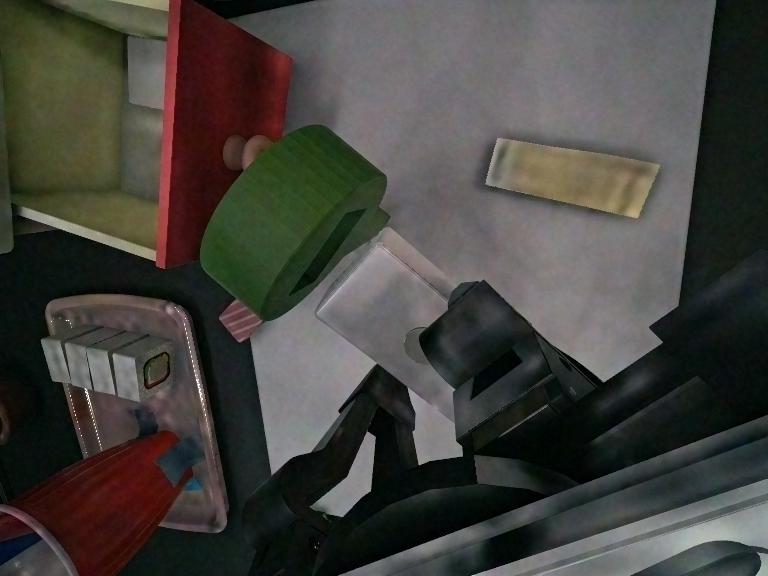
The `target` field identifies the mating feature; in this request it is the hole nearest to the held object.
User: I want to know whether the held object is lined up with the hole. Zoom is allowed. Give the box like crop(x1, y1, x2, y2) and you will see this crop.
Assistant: crop(200, 100, 460, 360)
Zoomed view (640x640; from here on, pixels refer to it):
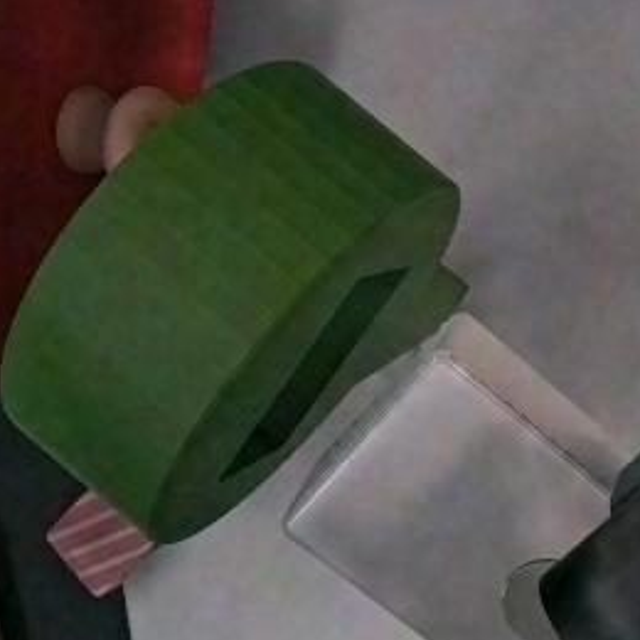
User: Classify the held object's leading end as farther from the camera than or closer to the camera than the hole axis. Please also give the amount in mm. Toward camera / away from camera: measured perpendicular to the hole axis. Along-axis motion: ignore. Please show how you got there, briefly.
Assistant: Leading end at (366, 413), hole at (316, 372)
Gap along the axis ≈ 13.4 mm
Pushed straight in, it lands at (300, 357)
Its miss has a component of 21.7 px closer to the camera
Scale that way ≈ 1.34 px/mm
Offset = 21.7 / 1.34 = 16.2 mm
So: 16.2 mm closer
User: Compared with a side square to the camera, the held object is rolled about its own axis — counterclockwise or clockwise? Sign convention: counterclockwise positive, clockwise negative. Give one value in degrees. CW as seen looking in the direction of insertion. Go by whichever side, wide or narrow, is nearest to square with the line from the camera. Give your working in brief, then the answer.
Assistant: Across its leading end, its midline runs from (293, 495) to (448, 322)
Square to the camera, that would run from (285, 511) to (447, 316)
So it's rolled about 24° counterclockwise
So: 24
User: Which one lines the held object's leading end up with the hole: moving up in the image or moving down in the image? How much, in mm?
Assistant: 0.1 mm down
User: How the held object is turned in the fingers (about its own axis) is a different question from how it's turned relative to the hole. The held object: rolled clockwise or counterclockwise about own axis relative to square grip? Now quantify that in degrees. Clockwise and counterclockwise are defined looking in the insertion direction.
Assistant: 1 deg counterclockwise
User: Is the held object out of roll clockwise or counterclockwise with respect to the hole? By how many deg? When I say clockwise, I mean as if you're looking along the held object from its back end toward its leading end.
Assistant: 1 deg counterclockwise
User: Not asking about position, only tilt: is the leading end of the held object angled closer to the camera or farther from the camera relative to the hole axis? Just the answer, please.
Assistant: closer
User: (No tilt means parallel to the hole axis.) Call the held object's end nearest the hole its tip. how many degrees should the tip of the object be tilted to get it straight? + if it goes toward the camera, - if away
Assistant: -13°
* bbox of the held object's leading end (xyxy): [273, 302, 456, 528]
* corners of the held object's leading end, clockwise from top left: (456, 302), (438, 346), (273, 528), (310, 466)
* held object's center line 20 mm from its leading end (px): (465, 494)
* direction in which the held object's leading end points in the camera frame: [-0.76, -0.63, -0.19]
